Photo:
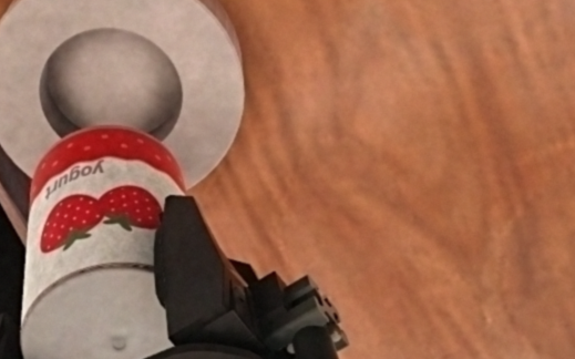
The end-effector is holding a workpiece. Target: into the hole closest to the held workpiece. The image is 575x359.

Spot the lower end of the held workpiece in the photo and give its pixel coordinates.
(107, 188)

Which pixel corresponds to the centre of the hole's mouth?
(110, 95)

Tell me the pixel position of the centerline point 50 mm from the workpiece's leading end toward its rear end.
(116, 312)

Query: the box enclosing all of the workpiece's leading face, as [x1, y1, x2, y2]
[31, 124, 182, 248]

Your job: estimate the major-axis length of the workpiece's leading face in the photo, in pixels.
151 px

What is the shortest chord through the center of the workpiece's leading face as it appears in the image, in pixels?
123 px

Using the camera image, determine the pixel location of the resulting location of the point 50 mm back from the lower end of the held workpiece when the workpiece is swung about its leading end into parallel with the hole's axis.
(83, 299)

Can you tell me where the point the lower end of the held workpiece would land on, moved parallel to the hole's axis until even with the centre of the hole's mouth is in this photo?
(118, 138)

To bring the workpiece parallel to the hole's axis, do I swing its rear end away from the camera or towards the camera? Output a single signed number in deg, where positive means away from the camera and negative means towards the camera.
-2

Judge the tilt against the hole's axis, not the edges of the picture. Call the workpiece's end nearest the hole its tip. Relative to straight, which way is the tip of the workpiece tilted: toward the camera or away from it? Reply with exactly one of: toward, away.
toward

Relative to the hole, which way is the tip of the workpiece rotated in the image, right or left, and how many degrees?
Left, 10 degrees

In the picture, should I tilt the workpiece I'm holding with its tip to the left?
No

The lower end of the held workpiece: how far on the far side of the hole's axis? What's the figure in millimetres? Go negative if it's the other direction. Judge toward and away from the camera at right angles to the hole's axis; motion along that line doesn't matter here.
14

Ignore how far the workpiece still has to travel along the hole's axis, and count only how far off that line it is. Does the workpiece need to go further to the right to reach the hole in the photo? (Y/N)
N
